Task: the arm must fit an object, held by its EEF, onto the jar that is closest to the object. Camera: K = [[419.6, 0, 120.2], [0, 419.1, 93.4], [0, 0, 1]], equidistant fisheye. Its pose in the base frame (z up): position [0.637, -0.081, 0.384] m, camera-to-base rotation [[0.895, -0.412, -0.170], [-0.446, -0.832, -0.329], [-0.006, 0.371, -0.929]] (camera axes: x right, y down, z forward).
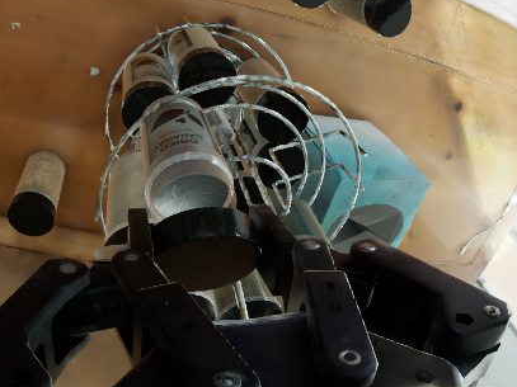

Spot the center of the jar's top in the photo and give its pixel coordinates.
(194, 209)

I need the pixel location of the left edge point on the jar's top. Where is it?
(151, 218)

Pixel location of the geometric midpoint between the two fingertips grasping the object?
(196, 228)

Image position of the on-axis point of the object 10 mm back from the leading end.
(203, 261)

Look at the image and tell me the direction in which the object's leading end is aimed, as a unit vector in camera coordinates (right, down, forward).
[-0.01, -0.61, 0.79]

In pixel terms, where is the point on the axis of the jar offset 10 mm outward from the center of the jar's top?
(197, 222)

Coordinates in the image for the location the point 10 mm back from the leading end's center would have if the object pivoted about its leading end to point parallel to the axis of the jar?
(204, 257)

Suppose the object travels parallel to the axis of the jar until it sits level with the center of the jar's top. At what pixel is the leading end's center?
(190, 197)

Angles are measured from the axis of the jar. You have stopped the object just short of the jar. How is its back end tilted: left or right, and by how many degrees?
Left, 3°

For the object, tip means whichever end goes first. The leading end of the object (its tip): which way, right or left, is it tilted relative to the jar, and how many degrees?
Right, 3°

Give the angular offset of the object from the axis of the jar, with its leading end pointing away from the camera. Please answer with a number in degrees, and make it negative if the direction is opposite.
-16

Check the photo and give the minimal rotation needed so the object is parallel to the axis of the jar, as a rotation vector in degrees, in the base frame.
[-15, 6, 0]

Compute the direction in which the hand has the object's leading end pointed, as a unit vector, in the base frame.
[0.11, 0.25, -0.96]

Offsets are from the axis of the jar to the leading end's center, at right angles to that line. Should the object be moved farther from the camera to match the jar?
Yes

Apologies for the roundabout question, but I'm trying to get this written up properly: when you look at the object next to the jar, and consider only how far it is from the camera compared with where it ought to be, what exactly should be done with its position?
Move it farther from the camera

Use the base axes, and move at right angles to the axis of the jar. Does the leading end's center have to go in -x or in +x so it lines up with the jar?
-x

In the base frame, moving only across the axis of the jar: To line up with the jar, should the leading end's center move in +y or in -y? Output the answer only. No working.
-y
